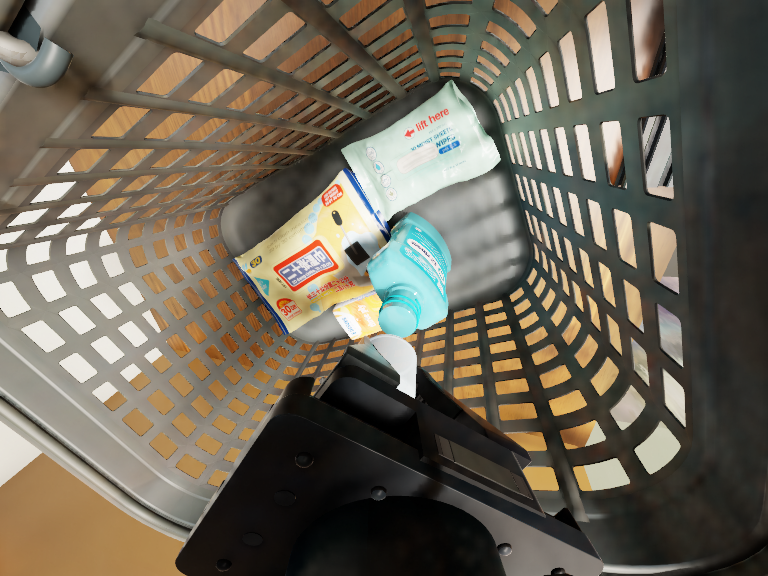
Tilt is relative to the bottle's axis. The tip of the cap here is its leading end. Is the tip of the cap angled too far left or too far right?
Too far left
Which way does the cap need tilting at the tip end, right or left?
Right
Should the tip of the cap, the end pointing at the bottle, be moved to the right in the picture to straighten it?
Yes
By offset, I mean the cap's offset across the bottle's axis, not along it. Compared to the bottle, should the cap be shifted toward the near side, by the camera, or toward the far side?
Toward the near side, 6 mm.
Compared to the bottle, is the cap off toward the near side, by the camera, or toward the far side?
Toward the far side, 6 mm.
